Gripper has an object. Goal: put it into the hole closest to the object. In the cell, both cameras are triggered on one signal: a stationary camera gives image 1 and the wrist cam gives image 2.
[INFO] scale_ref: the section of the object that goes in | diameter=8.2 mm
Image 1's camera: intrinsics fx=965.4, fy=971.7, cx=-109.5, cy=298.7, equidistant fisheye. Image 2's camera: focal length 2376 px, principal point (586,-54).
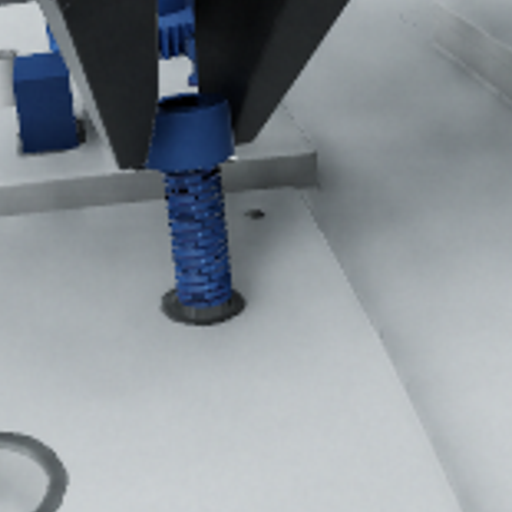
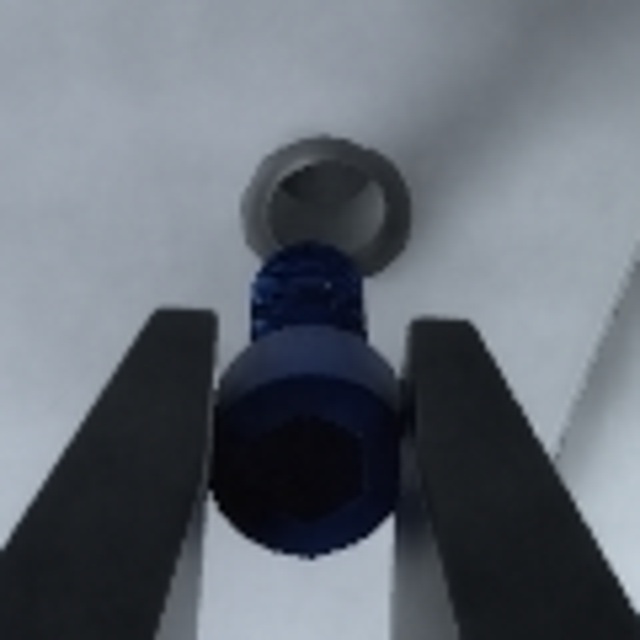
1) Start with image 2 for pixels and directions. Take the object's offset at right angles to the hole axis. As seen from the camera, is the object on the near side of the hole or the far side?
far
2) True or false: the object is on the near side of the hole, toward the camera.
False
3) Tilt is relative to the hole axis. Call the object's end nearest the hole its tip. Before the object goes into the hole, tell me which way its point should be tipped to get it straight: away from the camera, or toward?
Toward
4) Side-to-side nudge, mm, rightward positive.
1.6 mm
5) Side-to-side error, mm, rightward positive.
-1.6 mm
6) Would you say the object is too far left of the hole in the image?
Yes
